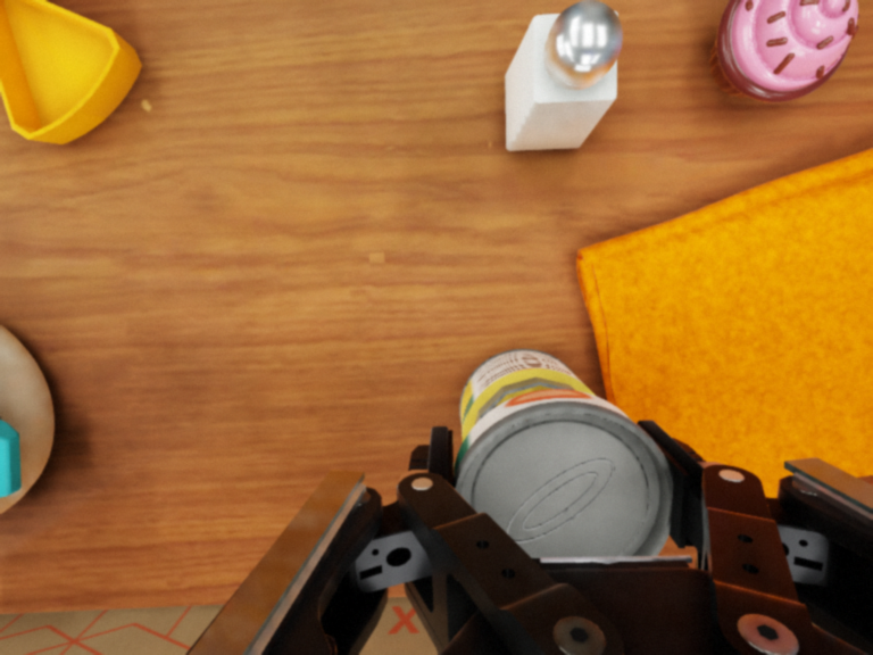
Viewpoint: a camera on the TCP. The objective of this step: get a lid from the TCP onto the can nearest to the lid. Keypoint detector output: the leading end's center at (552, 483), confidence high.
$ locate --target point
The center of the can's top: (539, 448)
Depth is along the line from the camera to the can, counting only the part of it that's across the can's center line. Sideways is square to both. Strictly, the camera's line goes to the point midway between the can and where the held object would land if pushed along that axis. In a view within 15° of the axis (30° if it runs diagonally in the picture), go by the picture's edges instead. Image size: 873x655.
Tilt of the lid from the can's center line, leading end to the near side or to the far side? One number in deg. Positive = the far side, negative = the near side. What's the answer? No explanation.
-4
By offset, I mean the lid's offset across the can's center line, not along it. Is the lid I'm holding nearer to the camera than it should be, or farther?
It's nearer than it should be.
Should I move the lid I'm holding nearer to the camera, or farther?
I should move it farther.
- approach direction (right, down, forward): [0.03, -0.14, 0.99]
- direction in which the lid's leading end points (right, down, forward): [0.03, -0.22, 0.97]
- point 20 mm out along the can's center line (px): (549, 470)
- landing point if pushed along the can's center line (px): (529, 432)
